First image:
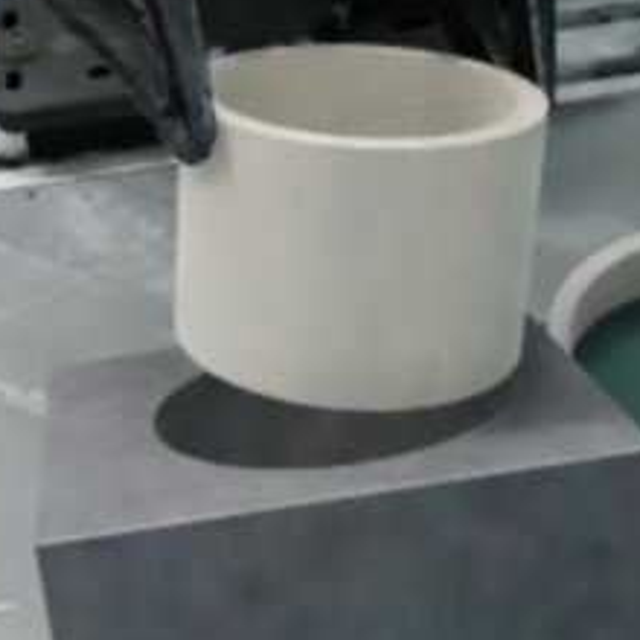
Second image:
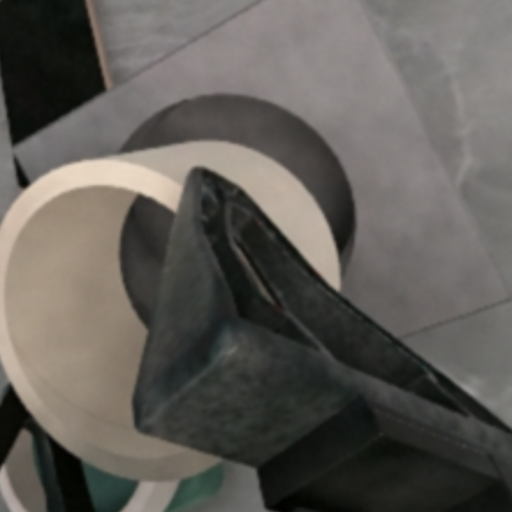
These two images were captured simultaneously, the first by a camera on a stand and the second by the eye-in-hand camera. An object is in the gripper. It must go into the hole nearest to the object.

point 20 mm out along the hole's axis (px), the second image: [209, 238]
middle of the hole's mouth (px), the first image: [330, 396]
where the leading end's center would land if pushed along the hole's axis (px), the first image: [352, 378]
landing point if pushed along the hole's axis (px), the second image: [218, 256]
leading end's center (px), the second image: [210, 267]
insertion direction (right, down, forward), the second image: [0.33, -0.23, 0.92]
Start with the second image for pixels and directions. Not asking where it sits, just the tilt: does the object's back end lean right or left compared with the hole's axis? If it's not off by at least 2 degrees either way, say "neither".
left
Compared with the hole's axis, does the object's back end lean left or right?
left
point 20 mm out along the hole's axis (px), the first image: [319, 314]
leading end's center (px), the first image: [345, 330]
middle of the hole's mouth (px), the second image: [221, 222]
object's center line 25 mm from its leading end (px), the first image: [352, 231]
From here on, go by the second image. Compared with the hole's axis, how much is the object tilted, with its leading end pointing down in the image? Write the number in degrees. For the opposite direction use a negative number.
2
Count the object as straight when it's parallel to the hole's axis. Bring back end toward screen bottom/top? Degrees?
Toward screen bottom, 2°
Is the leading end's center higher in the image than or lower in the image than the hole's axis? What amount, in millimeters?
11.8 mm lower
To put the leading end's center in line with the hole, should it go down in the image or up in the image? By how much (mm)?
11.8 mm up
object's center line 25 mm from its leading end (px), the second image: [174, 288]
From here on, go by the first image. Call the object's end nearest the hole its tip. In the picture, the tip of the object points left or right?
left
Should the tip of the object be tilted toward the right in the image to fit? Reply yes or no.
yes
